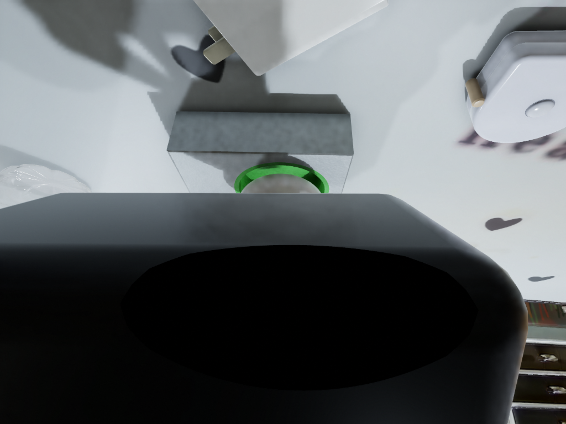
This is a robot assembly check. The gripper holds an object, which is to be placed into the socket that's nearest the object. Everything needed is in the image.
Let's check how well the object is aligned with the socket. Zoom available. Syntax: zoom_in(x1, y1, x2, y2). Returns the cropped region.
zoom_in(190, 80, 360, 250)
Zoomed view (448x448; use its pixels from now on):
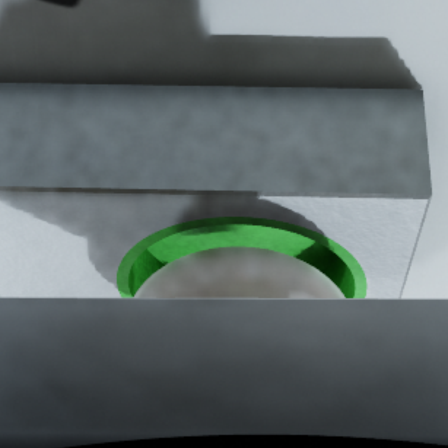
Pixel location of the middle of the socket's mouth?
(241, 291)
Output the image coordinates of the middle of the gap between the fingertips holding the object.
(237, 434)
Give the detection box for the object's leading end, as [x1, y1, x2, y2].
[125, 244, 355, 413]
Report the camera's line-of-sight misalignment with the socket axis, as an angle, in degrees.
59°
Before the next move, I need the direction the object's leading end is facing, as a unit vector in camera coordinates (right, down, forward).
[0.03, -0.69, 0.72]
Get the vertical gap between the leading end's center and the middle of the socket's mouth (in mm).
13.6 mm
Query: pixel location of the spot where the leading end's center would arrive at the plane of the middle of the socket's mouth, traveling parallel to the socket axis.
(242, 284)
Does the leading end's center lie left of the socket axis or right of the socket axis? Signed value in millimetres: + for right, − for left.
0.2
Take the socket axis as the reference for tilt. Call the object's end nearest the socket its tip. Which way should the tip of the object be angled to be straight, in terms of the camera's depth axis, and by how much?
Toward the camera, 19°
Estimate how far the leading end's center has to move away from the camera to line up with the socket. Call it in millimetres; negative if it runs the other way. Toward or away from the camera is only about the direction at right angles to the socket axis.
3.2
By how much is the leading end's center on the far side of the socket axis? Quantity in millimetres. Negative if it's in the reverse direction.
-3.2
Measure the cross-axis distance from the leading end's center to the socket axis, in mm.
3.2 mm
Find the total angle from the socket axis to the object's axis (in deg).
19°
